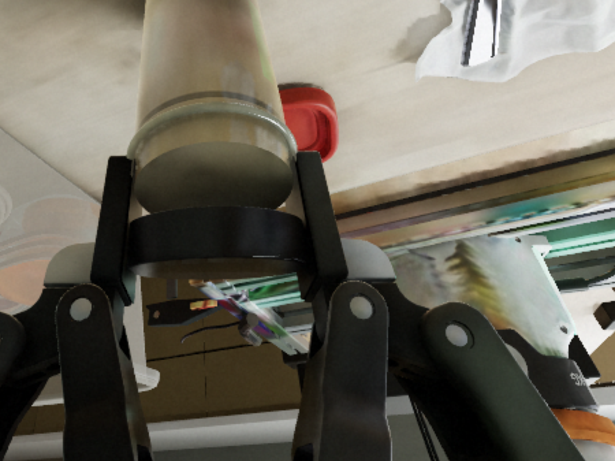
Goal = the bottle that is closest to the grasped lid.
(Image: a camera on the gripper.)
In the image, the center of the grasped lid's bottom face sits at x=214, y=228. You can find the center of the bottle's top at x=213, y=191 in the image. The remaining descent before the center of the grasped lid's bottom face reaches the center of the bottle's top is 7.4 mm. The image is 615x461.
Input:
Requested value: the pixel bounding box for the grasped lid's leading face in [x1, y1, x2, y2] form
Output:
[126, 205, 303, 244]

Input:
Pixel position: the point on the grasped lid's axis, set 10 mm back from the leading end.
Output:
x=215, y=265

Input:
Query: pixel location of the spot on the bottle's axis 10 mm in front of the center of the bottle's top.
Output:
x=215, y=223

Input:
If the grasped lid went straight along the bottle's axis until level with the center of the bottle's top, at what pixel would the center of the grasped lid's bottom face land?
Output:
x=213, y=205

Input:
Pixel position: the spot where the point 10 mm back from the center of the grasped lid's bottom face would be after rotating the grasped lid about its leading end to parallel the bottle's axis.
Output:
x=216, y=262

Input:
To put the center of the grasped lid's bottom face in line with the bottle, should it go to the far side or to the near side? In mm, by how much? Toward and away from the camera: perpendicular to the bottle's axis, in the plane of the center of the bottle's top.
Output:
near side, 8.1 mm

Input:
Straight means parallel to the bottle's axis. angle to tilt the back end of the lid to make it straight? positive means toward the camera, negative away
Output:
+15°

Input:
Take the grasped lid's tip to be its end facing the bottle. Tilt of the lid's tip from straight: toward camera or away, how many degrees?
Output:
Toward, 15°

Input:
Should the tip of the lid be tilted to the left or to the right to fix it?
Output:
The tip should be tilted to the left.

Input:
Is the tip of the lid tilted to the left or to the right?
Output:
The tip is tilted to the right.
